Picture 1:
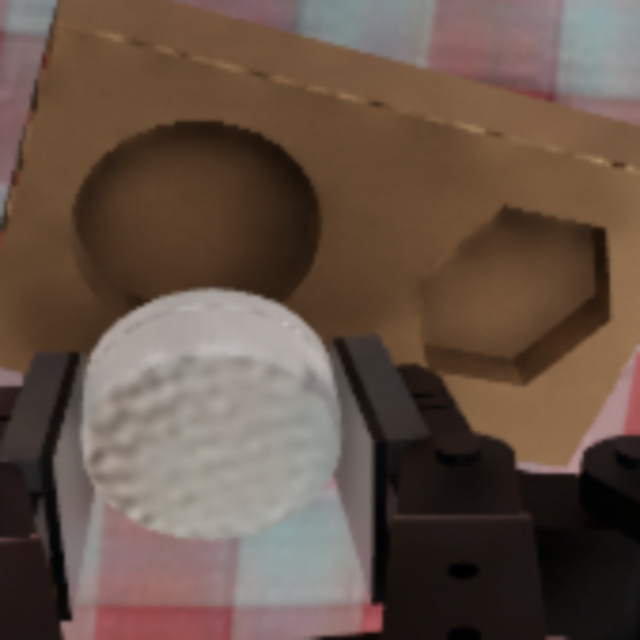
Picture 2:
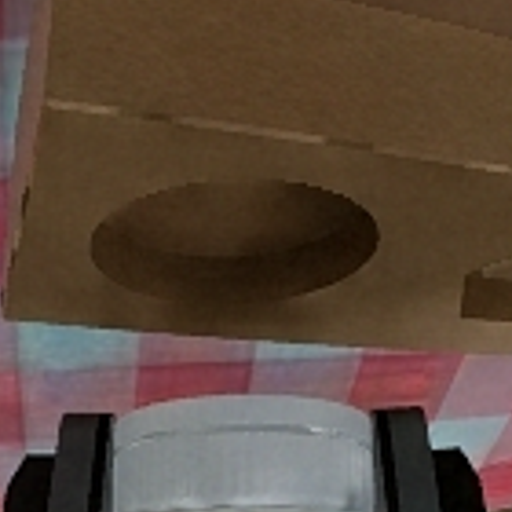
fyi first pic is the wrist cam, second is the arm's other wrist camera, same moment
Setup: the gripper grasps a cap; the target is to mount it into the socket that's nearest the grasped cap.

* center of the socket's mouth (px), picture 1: (195, 234)
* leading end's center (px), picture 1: (209, 392)
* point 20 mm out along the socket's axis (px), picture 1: (202, 310)
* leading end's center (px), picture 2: (243, 430)
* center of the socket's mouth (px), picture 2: (234, 251)
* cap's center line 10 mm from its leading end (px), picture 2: (243, 501)
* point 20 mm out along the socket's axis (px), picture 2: (240, 398)
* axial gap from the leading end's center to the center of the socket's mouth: 20.9 mm
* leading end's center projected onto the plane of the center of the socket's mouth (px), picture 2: (238, 291)
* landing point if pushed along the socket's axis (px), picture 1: (201, 308)
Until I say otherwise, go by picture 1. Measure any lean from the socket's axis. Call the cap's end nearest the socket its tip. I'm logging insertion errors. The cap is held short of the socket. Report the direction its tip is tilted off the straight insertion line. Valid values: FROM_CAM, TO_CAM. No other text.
FROM_CAM
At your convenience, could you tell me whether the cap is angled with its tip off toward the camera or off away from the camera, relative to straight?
Away
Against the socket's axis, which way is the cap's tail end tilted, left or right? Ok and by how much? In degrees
left, 1°
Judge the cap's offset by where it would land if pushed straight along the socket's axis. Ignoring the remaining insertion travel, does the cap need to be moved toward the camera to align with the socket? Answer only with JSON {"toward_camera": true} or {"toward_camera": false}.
{"toward_camera": true}
